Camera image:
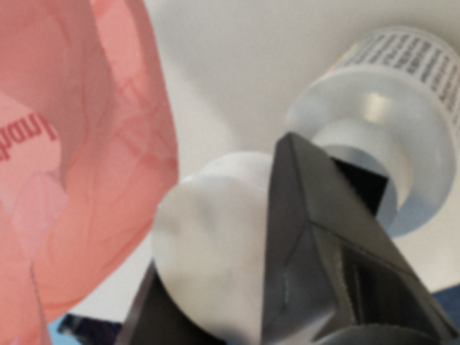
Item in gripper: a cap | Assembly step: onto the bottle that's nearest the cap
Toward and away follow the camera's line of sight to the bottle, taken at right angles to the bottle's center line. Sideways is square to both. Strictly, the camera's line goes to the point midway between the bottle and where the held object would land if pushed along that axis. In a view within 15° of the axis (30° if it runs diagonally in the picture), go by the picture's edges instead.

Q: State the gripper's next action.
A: Tilt the cap's back end 6.5° right, pivoting on its leading end. Shift the cap 10.8 mm right and 5.2 mm farther from the camera. Then guide it straight on.
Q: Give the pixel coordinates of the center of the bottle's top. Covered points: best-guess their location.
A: (342, 196)
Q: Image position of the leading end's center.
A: (261, 237)
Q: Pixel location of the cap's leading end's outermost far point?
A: (225, 293)
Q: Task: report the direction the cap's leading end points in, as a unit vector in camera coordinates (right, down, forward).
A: [0.45, -0.42, 0.78]
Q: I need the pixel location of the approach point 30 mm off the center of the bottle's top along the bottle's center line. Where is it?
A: (309, 251)
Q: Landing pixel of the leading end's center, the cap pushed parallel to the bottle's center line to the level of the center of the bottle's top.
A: (319, 160)
